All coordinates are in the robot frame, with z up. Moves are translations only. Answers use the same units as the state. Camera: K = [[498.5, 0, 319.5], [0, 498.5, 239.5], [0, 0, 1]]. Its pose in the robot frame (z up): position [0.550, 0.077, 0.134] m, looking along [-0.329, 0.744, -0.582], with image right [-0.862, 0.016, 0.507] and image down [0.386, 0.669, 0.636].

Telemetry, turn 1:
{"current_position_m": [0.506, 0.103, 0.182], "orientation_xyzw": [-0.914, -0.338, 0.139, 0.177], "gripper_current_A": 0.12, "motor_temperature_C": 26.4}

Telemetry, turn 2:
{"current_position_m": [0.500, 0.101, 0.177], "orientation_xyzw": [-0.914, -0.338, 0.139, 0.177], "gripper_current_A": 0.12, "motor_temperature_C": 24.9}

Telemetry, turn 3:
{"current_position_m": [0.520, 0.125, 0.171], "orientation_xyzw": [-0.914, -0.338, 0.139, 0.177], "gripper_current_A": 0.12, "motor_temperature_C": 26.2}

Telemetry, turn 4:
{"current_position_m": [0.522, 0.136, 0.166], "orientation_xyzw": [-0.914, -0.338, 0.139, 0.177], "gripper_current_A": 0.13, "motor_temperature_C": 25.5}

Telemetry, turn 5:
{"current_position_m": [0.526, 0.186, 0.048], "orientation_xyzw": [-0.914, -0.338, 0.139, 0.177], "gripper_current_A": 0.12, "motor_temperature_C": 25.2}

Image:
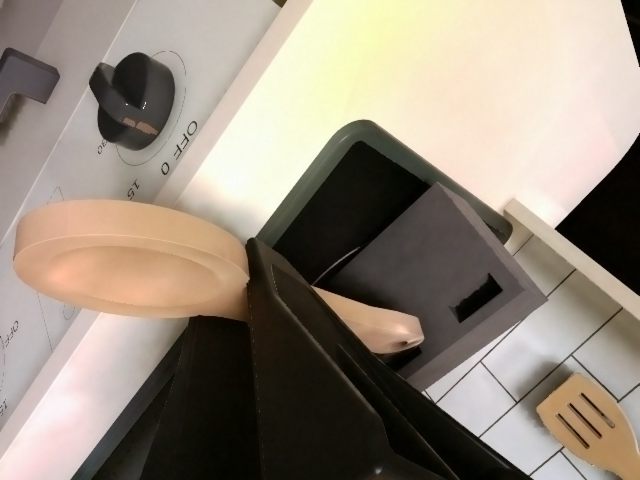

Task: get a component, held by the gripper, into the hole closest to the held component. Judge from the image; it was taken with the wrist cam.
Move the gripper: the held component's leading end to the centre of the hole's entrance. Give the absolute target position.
[0.529, 0.200, 0.047]
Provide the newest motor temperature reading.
25.2 C
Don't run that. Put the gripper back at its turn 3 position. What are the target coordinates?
[0.520, 0.125, 0.171]
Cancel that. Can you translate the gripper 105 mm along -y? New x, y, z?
[0.526, 0.081, 0.048]
